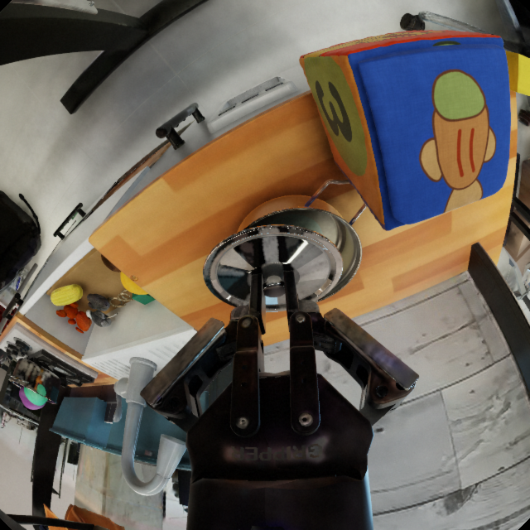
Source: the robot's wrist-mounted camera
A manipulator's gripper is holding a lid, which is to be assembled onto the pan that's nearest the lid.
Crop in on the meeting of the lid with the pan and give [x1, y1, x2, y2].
[110, 100, 390, 380]
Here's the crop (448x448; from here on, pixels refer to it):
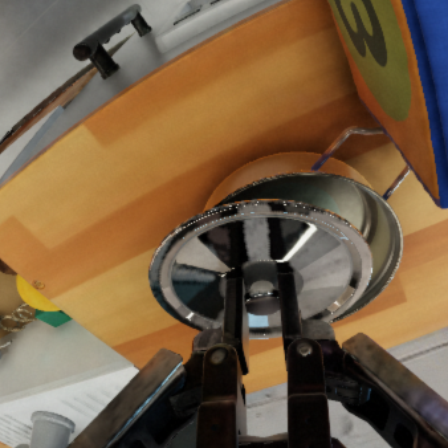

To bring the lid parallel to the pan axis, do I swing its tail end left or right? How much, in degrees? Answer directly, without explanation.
1° right

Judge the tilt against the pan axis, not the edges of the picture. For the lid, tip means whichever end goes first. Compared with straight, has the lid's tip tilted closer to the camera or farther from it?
Closer to the camera.

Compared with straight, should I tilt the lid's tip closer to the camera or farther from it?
Farther from the camera.
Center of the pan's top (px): (298, 266)
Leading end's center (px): (261, 280)
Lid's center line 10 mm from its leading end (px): (263, 298)
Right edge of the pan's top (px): (403, 252)
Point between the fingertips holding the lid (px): (262, 289)
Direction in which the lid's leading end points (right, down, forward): [-0.04, -0.78, 0.63]
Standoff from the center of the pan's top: 5.5 mm
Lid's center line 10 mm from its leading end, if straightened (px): (263, 297)
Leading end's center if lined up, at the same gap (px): (299, 275)
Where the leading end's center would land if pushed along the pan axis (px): (261, 271)
